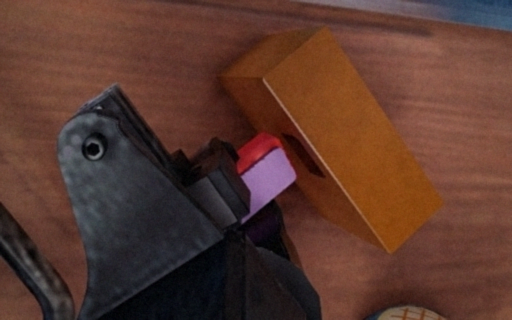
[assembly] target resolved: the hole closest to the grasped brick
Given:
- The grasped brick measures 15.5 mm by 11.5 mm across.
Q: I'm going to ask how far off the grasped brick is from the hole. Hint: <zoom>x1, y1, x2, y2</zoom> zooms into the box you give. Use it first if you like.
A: <zoom>210, 90, 340, 220</zoom>
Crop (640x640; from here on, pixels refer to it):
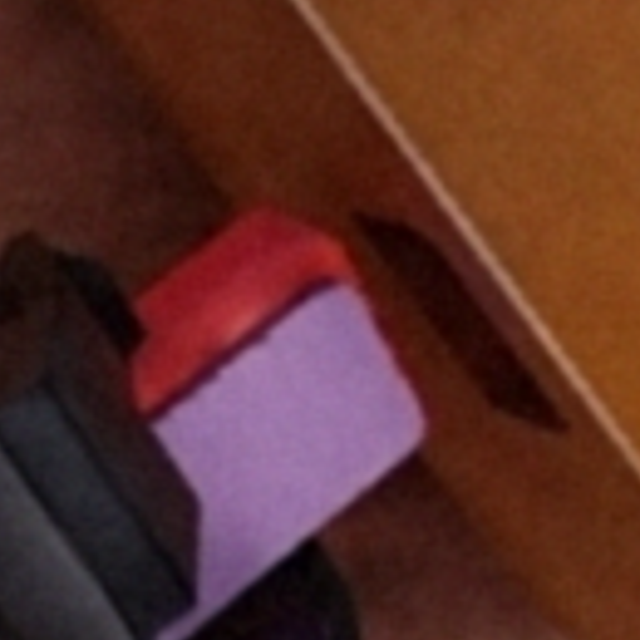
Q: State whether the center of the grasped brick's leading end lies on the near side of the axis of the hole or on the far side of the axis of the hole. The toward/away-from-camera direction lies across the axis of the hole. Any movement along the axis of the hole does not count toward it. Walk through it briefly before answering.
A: Leading end at (357, 317), hole at (461, 323)
Gap along the axis ≈ 3.6 mm
Pushed straight in, it lands at (399, 281)
Its miss has a component of 18.6 px to the far side
Scale that way ≈ 3.55 px/mm
Offset = 18.6 / 3.55 = 5.2 mm
Answer: far side
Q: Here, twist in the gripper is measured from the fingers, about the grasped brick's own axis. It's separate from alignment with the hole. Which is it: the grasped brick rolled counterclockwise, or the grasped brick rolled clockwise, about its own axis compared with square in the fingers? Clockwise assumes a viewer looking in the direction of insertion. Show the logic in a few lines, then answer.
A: Across its leading end, its midline runs from (306, 224) to (406, 407)
Square in the fingers, that would run from (292, 219) to (420, 413)
So it's rolled about 14° clockwise
Answer: clockwise
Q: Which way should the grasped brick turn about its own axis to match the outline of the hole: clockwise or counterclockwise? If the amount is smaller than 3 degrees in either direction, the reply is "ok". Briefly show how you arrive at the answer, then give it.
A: Across its leading end, its midline runs from (306, 224) to (406, 407)
Matched to the hole, that would run from (292, 219) to (420, 413)
So it's rolled about 14° clockwise
Answer: counterclockwise
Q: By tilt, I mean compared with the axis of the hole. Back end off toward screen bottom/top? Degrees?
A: Toward screen top, 2°
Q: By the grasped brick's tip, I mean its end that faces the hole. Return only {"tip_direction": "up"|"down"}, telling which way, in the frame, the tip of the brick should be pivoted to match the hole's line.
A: {"tip_direction": "up"}
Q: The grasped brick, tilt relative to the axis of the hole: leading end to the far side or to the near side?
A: far side
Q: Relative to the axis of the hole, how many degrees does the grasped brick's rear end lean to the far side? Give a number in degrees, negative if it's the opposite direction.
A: -5
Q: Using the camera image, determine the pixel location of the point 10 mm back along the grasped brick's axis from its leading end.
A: (237, 414)
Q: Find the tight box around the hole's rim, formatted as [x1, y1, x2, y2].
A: [345, 208, 581, 442]
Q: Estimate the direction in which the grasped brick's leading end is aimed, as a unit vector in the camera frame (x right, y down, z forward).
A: [0.76, -0.61, 0.24]
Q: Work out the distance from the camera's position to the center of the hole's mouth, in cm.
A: 18.4 cm
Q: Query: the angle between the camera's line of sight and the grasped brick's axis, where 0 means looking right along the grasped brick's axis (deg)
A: 74 degrees
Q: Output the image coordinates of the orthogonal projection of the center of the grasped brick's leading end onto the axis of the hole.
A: (417, 361)
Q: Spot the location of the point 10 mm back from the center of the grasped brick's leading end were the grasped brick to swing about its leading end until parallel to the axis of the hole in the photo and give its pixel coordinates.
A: (239, 420)
